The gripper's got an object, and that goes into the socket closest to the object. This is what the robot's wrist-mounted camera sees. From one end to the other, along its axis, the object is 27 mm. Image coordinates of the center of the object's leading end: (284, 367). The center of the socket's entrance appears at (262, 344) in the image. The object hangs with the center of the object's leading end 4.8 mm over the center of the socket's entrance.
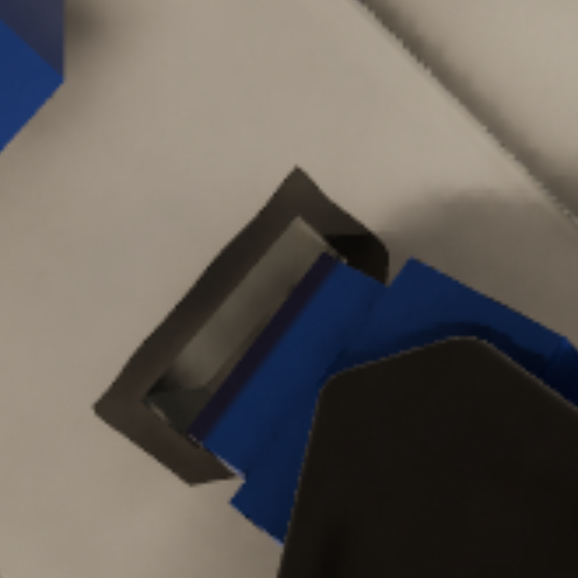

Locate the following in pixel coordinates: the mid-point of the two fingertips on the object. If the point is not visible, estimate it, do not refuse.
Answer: (457, 409)

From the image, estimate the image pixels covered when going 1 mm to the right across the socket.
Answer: 12.2

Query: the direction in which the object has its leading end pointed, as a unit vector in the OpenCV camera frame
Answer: [-0.57, -0.22, 0.79]

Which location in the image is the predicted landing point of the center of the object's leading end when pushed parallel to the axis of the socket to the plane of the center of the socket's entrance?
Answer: (260, 347)

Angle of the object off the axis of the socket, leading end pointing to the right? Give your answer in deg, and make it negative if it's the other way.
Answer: -12

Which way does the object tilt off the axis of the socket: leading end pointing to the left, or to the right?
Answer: left

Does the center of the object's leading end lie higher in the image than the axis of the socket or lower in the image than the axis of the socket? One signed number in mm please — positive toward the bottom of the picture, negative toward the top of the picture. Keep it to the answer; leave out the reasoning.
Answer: 0.2

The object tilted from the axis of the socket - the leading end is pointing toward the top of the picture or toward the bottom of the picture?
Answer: up
